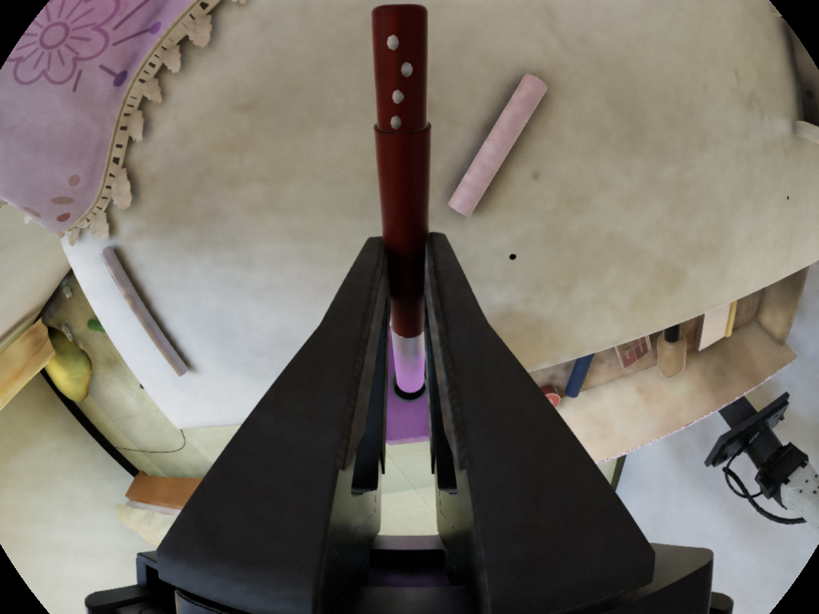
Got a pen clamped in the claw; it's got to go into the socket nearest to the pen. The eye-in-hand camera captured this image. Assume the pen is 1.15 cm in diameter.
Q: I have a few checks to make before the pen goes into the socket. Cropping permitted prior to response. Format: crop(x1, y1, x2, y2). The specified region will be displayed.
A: crop(360, 330, 460, 430)
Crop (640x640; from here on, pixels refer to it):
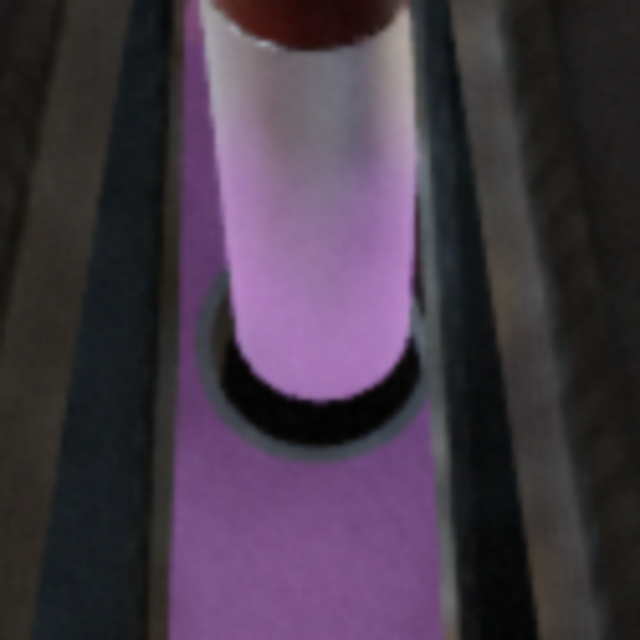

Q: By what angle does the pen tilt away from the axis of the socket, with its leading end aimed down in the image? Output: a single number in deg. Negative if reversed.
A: 12

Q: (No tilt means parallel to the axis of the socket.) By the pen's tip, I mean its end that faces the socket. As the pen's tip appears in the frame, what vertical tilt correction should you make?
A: Tip tilted up

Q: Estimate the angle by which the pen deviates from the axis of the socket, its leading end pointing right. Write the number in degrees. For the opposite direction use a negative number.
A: 0

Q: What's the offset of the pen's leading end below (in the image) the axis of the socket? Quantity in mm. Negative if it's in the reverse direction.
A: 0.2
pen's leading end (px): (322, 326)
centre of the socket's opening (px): (318, 342)
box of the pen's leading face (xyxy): [236, 251, 409, 404]
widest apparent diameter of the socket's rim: 216 px
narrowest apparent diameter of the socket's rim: 205 px
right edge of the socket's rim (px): (426, 341)
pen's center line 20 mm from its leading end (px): (317, 173)
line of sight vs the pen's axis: 27°
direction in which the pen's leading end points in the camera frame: [0.02, 0.64, 0.77]
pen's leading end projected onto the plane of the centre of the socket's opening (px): (324, 345)
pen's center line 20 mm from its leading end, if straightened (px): (315, 239)
